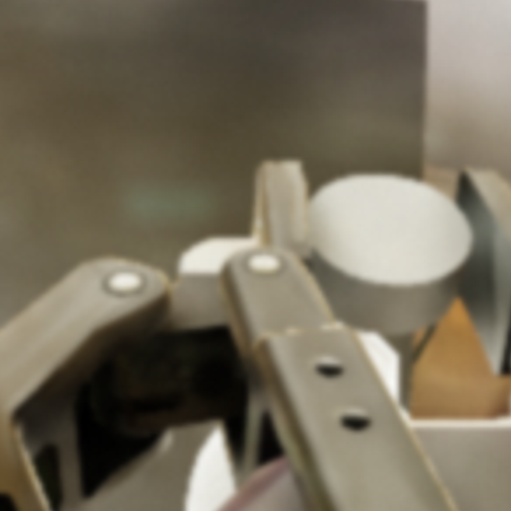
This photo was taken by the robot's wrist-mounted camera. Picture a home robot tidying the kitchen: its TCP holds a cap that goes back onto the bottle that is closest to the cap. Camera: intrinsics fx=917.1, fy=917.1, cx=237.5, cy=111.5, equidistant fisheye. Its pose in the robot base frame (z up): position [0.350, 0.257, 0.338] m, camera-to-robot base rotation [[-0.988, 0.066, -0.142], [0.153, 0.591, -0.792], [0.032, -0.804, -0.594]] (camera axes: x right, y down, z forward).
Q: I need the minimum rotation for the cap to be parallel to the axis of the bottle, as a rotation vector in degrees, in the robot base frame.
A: [-3, 1, 0]
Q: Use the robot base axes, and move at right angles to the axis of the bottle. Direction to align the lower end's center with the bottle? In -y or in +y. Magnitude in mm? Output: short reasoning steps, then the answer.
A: Move right ≈ -4.1 mm, along [-0.92, 0.38, 0.00]
Move away from the camera ≈ -6.4 mm, along [-0.38, -0.92, 0.00]
y: -4.1 × 0.38 + -6.4 × -0.92 = 4.3 mm
Final answer: +y, 4.3 mm
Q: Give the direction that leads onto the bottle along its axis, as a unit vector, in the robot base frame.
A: [0.00, 0.00, -1.00]
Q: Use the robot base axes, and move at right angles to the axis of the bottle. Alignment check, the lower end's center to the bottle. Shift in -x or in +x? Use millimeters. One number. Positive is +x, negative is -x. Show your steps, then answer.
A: Move right ≈ -4.1 mm, along [-0.92, 0.38, 0.00]
Move away from the camera ≈ -6.4 mm, along [-0.38, -0.92, 0.00]
x: -4.1 × -0.92 + -6.4 × -0.38 = 6.2 mm
Final answer: 6.2
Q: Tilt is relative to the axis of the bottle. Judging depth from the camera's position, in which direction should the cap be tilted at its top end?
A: Toward the camera's position
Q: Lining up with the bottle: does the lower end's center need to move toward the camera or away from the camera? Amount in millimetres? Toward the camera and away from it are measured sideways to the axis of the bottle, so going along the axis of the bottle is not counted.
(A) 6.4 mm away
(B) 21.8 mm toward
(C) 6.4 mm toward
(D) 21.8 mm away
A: C
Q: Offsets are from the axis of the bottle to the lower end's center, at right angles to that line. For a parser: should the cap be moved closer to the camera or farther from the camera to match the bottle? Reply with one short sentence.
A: It should be moved closer to the camera.
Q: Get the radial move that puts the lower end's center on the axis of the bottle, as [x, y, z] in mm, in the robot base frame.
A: [6.2, 4.3, 0.0]
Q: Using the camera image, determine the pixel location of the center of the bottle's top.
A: (339, 367)
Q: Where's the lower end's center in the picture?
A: (378, 276)
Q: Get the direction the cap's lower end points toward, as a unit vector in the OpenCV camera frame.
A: [-0.04, 0.84, 0.55]
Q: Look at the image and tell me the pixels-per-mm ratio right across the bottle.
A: 5.2
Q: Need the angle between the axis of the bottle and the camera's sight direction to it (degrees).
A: 38°
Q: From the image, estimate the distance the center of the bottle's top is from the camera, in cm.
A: 17.9 cm
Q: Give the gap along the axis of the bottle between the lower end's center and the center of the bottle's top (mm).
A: 20.3 mm
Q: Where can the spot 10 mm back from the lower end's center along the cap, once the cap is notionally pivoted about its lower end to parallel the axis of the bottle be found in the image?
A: (386, 236)
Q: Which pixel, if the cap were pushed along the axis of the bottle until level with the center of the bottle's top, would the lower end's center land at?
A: (364, 346)
